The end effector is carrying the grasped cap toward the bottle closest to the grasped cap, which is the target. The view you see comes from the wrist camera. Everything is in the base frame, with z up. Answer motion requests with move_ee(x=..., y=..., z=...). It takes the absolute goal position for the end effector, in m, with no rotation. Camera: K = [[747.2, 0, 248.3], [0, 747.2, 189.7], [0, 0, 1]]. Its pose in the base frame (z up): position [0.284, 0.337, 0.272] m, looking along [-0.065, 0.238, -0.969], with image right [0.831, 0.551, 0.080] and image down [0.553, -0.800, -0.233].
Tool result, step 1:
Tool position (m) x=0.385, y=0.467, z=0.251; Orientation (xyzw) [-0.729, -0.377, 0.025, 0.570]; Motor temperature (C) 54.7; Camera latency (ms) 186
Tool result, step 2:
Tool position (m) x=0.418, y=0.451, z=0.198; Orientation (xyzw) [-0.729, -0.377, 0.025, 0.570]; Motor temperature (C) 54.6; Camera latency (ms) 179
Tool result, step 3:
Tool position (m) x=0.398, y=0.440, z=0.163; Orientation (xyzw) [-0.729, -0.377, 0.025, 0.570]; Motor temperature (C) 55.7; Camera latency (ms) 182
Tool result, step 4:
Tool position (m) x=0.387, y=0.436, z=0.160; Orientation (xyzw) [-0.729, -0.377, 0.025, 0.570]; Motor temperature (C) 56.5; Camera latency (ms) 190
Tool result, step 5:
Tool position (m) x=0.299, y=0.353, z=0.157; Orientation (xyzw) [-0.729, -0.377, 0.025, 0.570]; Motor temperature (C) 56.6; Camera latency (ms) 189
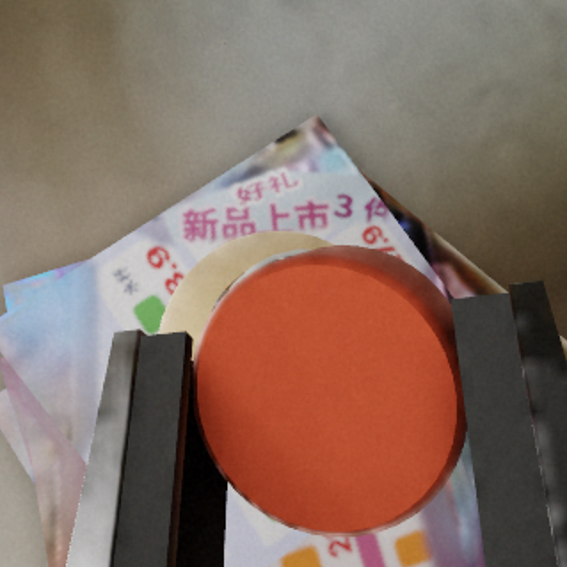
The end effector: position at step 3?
x=0.398, y=0.440, z=0.163

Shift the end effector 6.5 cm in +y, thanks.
move_ee(x=0.299, y=0.418, z=0.157)

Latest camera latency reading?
189 ms

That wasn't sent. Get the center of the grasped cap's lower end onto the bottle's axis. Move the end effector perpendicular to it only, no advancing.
move_ee(x=0.294, y=0.353, z=0.157)
